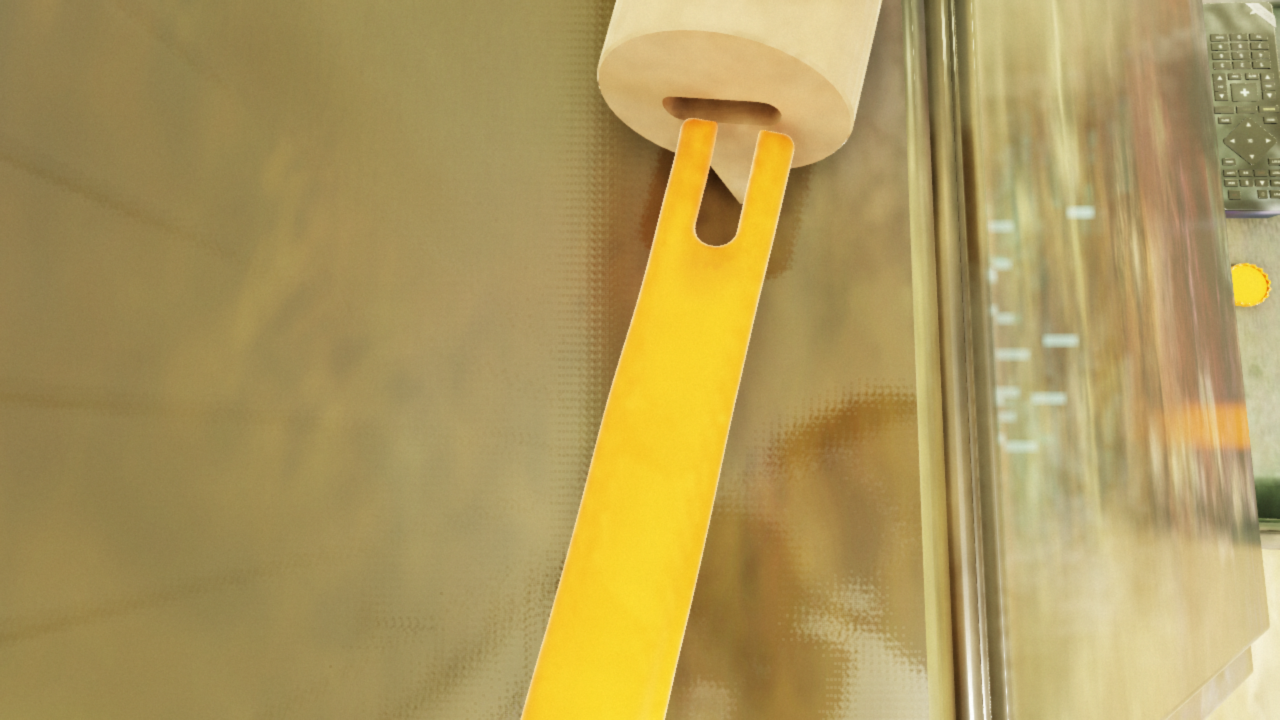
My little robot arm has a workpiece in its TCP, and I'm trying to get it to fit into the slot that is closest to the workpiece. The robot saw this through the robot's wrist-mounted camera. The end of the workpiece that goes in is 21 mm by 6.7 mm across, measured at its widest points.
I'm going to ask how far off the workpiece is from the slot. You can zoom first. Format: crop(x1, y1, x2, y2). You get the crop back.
crop(510, 70, 970, 530)
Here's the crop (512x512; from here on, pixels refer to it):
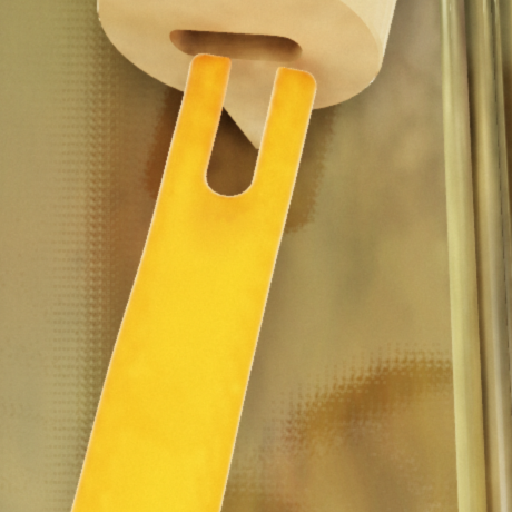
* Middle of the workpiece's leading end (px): (255, 67)
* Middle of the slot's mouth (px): (234, 46)
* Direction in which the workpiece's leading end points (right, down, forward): [0.24, -0.93, 0.28]
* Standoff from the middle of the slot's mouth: 2.7 mm
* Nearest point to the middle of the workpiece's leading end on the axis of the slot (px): (231, 61)
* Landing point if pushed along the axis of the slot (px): (258, 52)

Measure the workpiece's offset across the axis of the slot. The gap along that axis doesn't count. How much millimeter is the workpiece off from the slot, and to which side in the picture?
4.1 mm to the right

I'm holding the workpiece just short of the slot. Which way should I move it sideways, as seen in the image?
Left.

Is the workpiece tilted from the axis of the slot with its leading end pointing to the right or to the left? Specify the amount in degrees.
0°

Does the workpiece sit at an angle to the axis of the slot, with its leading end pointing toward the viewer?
No

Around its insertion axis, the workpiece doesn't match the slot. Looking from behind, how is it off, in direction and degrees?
Clockwise by 14°

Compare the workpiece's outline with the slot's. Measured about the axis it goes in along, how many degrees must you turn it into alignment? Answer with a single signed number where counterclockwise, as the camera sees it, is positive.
+14 degrees
